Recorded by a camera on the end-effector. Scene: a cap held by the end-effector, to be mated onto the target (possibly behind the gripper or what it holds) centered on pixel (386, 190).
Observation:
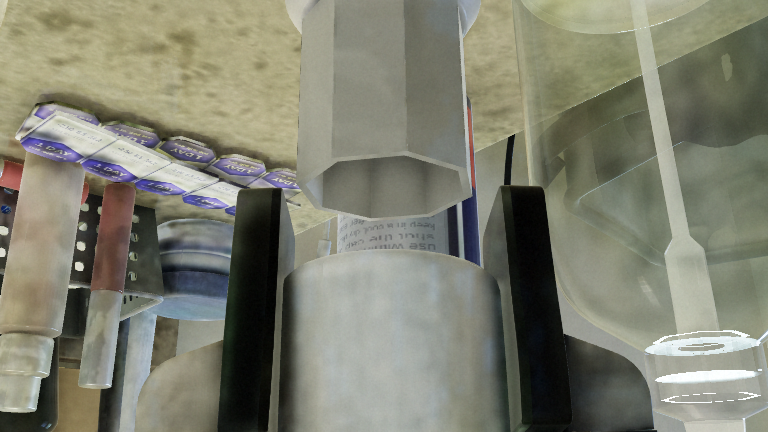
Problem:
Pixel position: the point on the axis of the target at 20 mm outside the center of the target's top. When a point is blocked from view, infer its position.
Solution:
(387, 306)
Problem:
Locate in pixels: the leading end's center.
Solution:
(389, 283)
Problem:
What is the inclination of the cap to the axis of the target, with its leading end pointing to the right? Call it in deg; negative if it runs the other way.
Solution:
+0.3
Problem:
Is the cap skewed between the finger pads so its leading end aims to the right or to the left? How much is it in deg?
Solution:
Right, 0.8°
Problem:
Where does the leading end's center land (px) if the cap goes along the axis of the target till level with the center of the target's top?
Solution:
(388, 195)
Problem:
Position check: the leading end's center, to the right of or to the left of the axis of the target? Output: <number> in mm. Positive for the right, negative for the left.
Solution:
+0.4
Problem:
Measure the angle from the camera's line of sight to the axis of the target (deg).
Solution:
66.9°
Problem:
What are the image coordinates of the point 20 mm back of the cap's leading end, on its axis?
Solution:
(390, 409)
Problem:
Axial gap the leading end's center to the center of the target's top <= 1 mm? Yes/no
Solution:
No
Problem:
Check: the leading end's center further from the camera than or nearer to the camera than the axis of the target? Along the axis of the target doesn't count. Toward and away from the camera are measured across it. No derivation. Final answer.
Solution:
Further
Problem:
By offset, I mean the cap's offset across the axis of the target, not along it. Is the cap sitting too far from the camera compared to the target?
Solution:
Yes
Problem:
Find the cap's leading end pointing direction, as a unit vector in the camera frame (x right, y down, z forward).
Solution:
[0.00, -0.91, 0.42]
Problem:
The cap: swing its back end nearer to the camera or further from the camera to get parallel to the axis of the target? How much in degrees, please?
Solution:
Further, 3.6°
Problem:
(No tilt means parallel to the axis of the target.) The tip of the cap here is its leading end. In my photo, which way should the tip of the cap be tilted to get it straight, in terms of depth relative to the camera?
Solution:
Toward the camera
